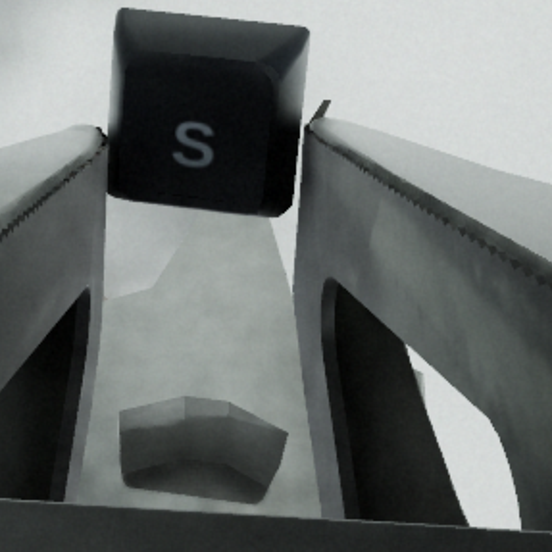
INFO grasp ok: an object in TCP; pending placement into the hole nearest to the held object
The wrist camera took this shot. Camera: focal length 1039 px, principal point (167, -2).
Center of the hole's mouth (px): (198, 444)
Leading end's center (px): (193, 210)
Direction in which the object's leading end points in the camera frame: [-0.07, 0.97, 0.23]
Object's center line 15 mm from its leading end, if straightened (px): (195, 74)
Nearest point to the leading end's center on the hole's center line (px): (202, 197)
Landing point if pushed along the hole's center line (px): (191, 459)
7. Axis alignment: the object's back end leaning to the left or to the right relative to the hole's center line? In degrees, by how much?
Right, 4°
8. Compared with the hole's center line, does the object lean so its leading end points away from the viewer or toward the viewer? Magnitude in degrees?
Toward, 15°
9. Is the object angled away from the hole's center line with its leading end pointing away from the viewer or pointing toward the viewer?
Toward
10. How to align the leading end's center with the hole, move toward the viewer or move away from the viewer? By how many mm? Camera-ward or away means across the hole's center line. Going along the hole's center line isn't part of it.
Away, 1.9 mm
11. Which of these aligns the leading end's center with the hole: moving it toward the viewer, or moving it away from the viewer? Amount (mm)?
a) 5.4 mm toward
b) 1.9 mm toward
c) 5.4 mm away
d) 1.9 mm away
d
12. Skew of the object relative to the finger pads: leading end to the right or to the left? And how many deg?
Left, 2°
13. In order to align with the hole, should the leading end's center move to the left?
No
